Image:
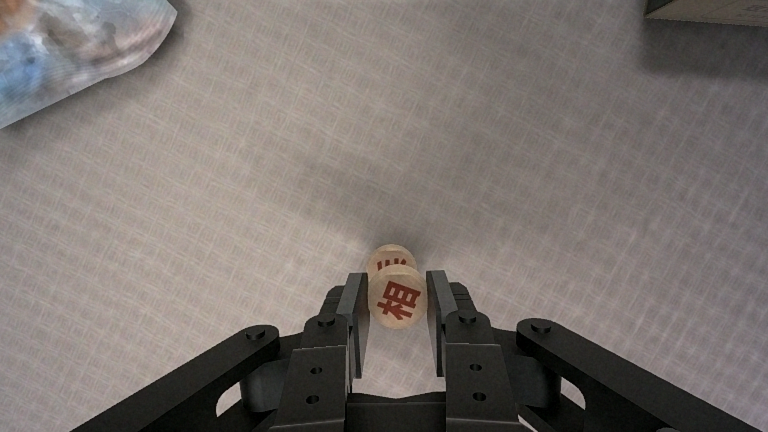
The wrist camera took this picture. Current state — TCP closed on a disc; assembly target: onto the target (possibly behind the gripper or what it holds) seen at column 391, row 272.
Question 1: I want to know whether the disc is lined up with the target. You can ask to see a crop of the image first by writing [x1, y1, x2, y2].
[330, 210, 470, 350]
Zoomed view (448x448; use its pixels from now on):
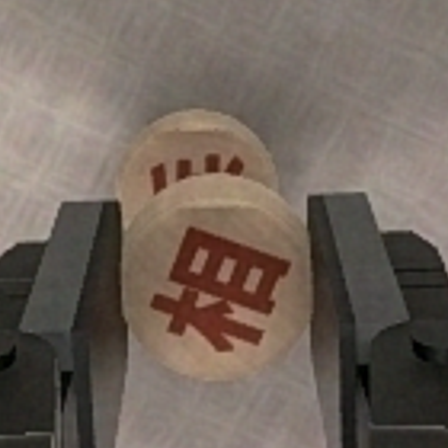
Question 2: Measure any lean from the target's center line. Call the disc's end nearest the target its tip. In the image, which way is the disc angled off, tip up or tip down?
Tip up
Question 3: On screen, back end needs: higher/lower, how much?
Higher, 6°
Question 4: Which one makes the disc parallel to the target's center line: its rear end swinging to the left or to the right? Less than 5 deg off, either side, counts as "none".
none
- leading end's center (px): x=217, y=258
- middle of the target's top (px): x=197, y=200
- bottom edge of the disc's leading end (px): x=216, y=343
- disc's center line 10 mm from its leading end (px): x=217, y=291
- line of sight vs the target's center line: 15 deg
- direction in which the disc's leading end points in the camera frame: [0.03, -0.22, 0.98]
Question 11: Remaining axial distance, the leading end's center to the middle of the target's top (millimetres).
Can't tell exactly when looking along the axis: probably 14 to 35 mm. A look from the side would help.
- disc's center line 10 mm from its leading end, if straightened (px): x=218, y=283
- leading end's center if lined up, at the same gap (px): x=197, y=258
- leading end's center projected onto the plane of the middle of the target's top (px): x=213, y=200
